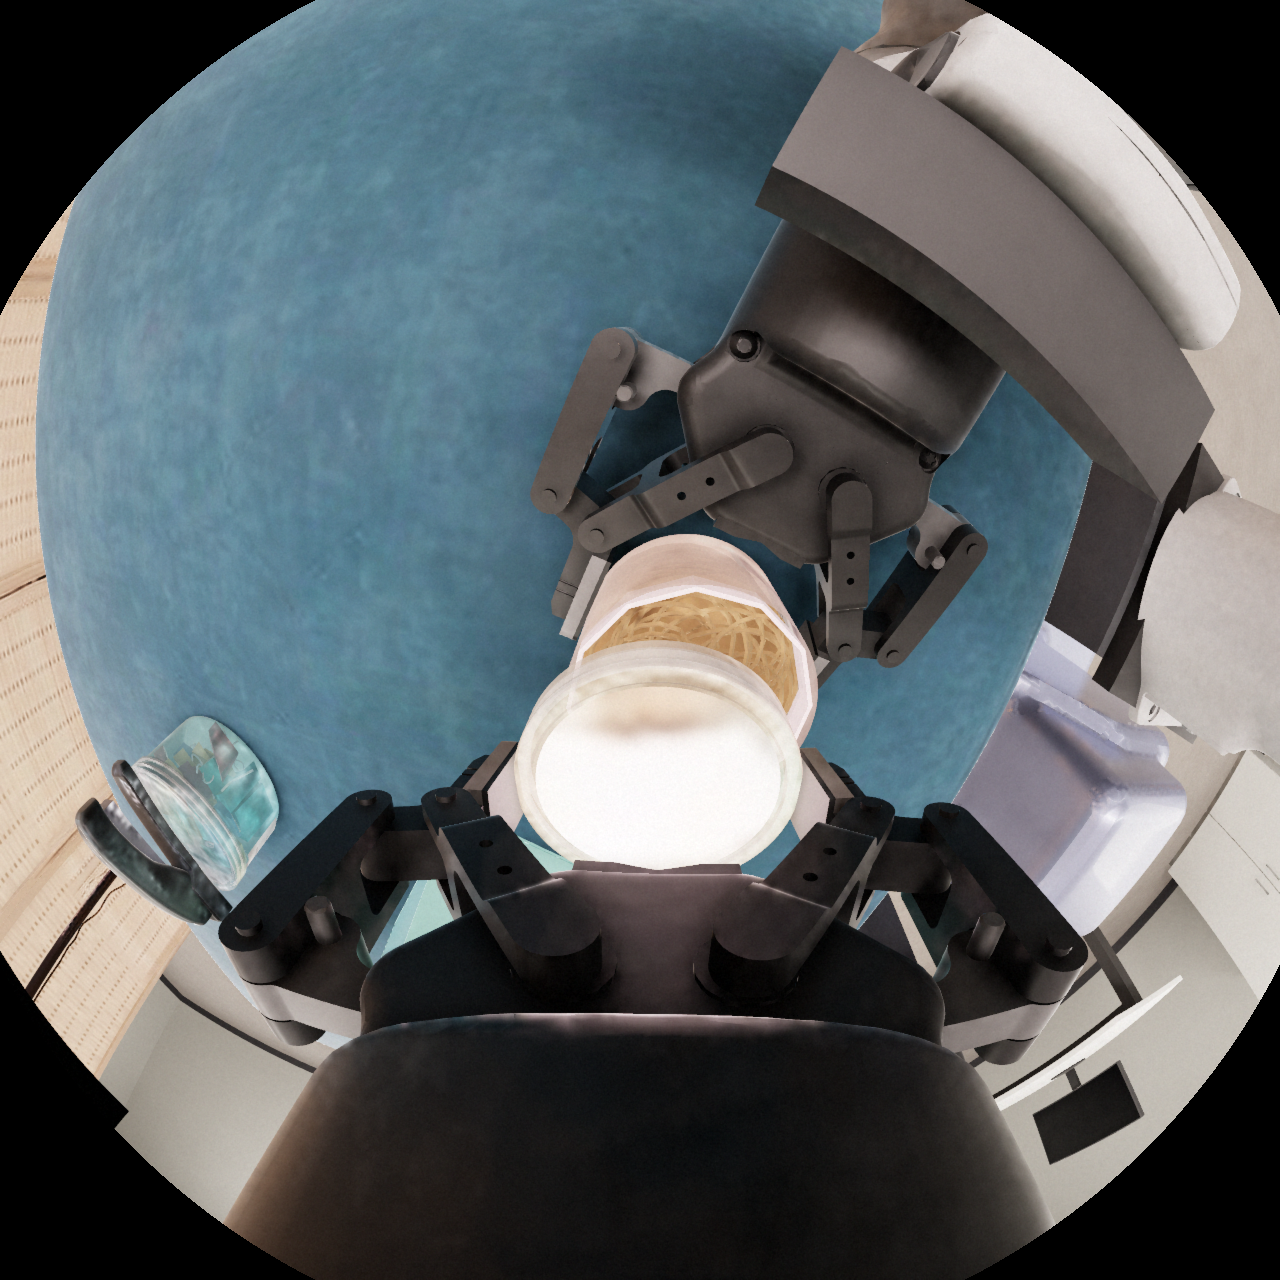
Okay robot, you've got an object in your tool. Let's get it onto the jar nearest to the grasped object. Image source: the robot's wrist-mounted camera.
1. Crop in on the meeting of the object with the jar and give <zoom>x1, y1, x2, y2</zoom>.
<zoom>420, 540, 870, 990</zoom>
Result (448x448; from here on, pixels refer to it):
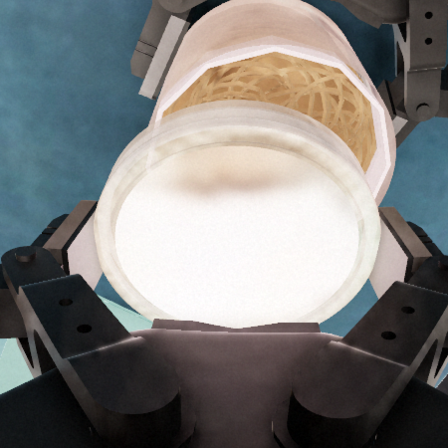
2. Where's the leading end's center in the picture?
(237, 223)
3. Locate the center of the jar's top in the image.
(267, 167)
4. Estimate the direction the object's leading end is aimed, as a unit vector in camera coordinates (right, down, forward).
[0.04, -0.40, 0.92]
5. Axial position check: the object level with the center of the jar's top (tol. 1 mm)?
no
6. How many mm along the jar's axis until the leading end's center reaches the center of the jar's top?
6 mm
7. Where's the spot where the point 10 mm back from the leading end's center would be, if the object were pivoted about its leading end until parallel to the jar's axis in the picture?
(237, 244)
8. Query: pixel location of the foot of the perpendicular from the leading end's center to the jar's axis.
(268, 178)
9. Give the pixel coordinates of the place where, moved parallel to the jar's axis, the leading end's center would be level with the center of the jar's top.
(236, 211)
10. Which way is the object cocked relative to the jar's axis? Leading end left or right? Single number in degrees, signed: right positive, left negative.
2
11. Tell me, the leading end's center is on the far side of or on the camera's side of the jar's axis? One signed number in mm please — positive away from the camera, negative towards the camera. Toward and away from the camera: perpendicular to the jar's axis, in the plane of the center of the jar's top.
16
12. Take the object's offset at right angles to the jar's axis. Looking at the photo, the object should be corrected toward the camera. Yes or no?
Yes
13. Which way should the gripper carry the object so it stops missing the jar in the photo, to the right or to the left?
It should carry it to the right.
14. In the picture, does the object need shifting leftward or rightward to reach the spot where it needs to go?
It needs shifting rightward.
